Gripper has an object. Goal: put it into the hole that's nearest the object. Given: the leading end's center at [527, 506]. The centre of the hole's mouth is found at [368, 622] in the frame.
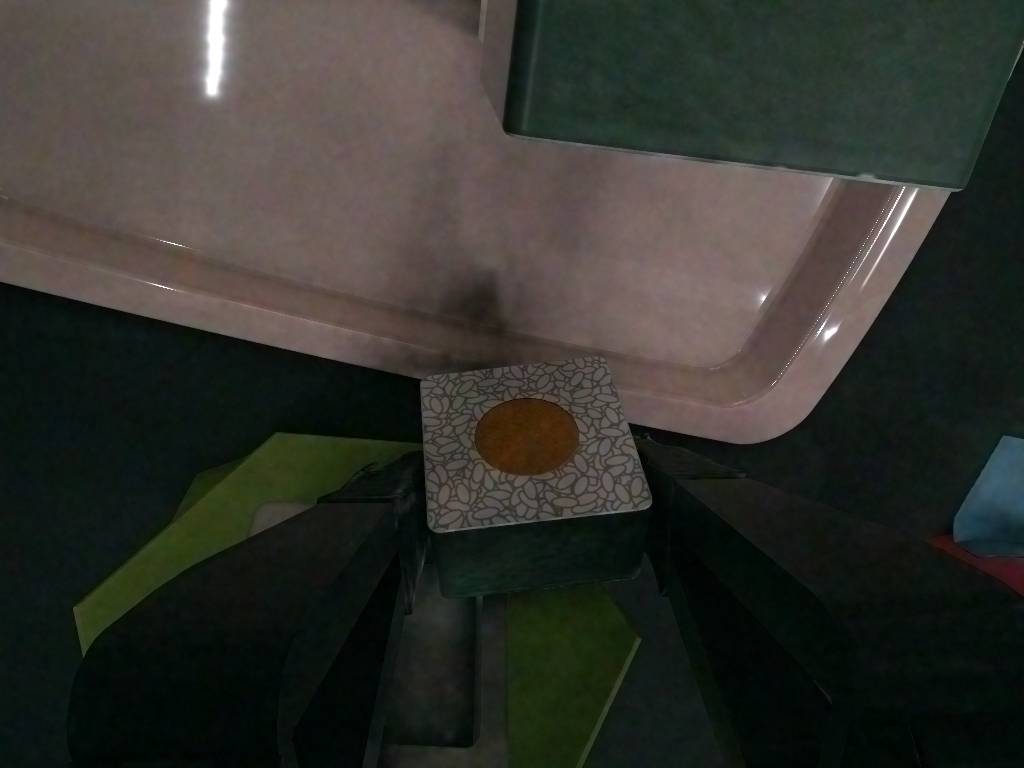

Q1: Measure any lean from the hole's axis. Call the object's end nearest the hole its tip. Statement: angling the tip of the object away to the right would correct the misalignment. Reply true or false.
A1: false

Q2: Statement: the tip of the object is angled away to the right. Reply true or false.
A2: true
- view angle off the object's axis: 37°

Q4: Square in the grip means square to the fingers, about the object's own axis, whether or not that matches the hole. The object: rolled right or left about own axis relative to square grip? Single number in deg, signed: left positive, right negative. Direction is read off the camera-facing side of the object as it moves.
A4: -5
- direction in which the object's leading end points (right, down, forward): [0.03, 0.72, 0.70]

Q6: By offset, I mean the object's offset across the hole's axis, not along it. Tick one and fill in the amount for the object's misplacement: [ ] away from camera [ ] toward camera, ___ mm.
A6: Away from camera, 24 mm

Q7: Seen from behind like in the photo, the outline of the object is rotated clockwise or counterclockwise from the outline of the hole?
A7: counterclockwise

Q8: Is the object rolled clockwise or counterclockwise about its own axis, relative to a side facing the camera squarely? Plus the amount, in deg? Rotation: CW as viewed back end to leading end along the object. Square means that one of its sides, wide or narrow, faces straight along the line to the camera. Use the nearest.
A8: counterclockwise, 7°
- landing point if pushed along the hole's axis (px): [521, 530]

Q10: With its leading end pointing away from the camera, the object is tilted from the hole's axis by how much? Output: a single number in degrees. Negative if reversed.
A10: 1
